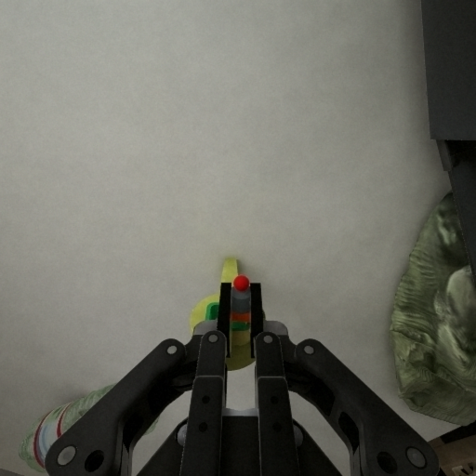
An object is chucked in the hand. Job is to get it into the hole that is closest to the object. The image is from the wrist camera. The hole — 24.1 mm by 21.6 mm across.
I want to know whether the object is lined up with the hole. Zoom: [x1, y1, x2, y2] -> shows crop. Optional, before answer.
[180, 230, 310, 360]
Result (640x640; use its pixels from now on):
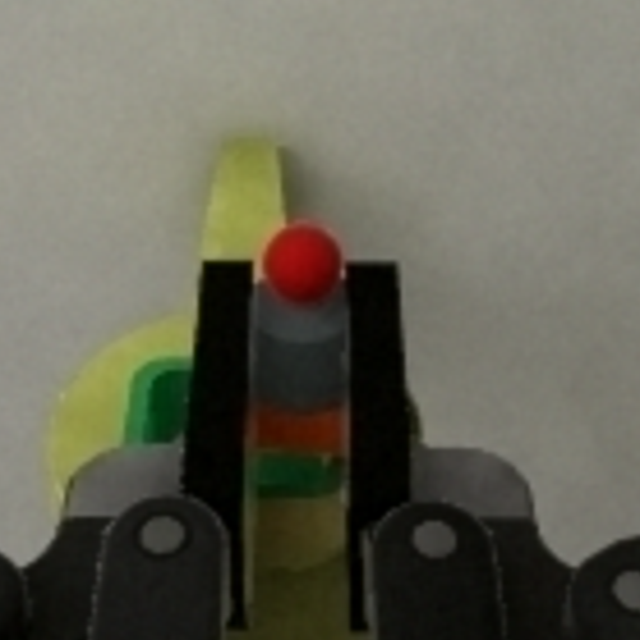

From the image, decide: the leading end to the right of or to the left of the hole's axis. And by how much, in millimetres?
8.9 mm right
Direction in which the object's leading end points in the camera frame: [0.01, 0.86, 0.52]
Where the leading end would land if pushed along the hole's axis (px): [303, 427]

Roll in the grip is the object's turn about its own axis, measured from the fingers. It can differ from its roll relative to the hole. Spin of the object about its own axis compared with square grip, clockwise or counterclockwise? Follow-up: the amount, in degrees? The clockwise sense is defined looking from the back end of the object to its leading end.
6° clockwise

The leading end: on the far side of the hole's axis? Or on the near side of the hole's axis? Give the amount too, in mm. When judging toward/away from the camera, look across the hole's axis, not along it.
0.7 mm to the near side

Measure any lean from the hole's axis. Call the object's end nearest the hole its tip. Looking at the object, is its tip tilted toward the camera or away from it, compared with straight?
away

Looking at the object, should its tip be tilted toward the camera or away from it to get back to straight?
toward
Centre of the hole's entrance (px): [236, 424]
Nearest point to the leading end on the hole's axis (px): [235, 411]
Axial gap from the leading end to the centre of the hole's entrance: 2.2 mm

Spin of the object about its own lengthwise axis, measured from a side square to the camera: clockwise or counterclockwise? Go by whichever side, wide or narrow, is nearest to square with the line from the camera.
Clockwise

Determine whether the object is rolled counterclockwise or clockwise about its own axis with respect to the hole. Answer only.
Clockwise

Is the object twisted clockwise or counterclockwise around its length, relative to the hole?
Clockwise
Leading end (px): [304, 414]
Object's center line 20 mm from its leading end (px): [303, 300]
